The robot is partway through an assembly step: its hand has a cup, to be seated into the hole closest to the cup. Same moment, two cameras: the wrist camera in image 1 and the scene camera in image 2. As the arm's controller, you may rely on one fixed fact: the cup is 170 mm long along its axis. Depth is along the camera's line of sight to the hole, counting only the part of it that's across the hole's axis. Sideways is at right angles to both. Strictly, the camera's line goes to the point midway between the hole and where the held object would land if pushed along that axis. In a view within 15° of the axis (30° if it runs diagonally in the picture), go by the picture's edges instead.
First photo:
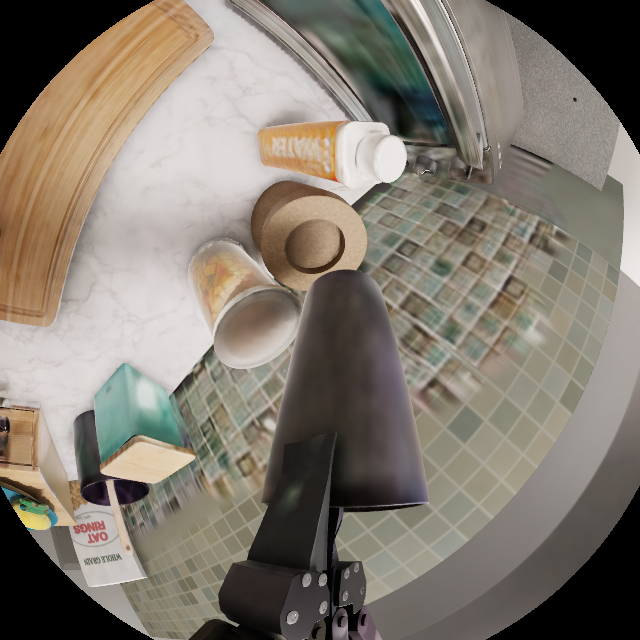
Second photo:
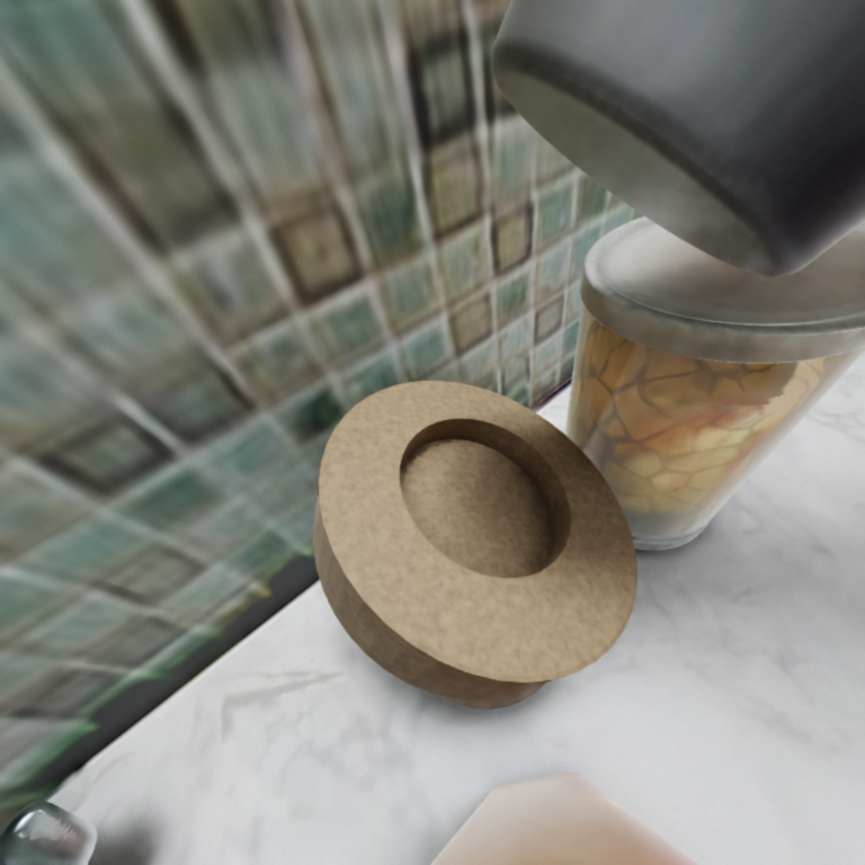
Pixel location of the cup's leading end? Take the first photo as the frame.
[343, 300]

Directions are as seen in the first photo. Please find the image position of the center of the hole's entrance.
[315, 247]

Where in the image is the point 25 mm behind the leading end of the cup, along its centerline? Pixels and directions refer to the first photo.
[344, 319]

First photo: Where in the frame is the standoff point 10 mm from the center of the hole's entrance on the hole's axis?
[316, 251]

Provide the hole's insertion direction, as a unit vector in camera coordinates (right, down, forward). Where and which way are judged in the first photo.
[-0.14, -0.68, 0.72]

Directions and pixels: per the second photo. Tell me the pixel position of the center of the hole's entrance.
[488, 483]

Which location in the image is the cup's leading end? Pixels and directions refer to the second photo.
[627, 181]

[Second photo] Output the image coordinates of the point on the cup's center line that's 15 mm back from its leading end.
[695, 90]

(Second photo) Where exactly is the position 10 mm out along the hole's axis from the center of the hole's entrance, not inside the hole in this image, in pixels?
[498, 469]

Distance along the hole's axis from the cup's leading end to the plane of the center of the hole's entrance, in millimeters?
101.6 mm

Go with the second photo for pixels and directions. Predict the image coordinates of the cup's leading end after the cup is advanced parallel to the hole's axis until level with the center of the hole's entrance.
[457, 473]

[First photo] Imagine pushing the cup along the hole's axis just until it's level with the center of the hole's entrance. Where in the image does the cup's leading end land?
[325, 250]

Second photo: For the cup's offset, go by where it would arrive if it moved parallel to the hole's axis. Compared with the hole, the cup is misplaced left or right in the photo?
Left

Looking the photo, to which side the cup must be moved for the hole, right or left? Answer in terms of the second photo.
Right

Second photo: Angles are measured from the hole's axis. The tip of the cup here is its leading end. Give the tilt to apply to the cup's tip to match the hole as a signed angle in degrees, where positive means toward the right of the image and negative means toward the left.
+8°

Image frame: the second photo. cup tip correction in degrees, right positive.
8

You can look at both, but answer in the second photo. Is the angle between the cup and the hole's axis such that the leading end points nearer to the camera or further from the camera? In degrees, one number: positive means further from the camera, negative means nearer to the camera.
-8

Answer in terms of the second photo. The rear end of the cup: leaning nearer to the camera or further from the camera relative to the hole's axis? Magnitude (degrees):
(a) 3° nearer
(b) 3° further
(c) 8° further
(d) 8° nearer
c
